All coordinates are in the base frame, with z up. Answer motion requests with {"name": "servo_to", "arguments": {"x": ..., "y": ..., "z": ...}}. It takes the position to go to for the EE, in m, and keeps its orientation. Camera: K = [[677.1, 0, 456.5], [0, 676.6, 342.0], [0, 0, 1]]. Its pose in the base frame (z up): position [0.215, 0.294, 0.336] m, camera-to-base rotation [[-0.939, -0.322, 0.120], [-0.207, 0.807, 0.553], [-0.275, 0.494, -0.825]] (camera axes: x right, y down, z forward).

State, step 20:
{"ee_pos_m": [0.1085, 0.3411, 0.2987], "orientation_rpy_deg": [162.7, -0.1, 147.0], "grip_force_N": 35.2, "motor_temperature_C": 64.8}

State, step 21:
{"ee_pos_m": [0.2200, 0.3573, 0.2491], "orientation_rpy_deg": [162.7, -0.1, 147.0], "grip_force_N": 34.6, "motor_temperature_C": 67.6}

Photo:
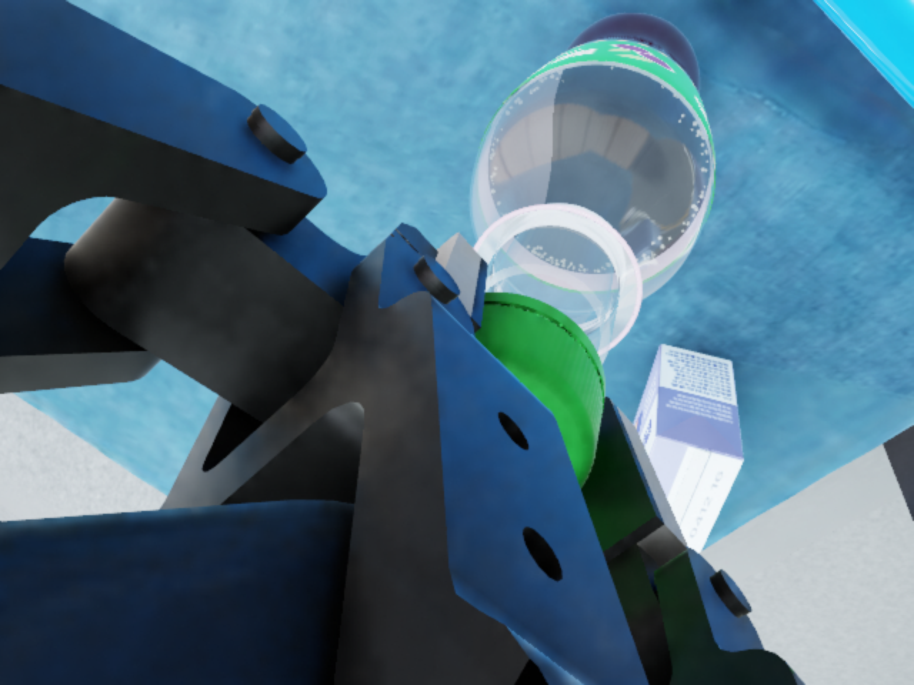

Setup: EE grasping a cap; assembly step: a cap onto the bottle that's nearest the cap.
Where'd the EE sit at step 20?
[0.1085, 0.3411, 0.2987]
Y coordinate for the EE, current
0.3573 m
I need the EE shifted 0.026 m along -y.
{"name": "servo_to", "arguments": {"x": 0.2200, "y": 0.3313, "z": 0.2491}}
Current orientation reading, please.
[162.7, -0.1, 147.0]
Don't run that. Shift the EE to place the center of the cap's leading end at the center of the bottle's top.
{"name": "servo_to", "arguments": {"x": 0.2183, "y": 0.3545, "z": 0.2368}}
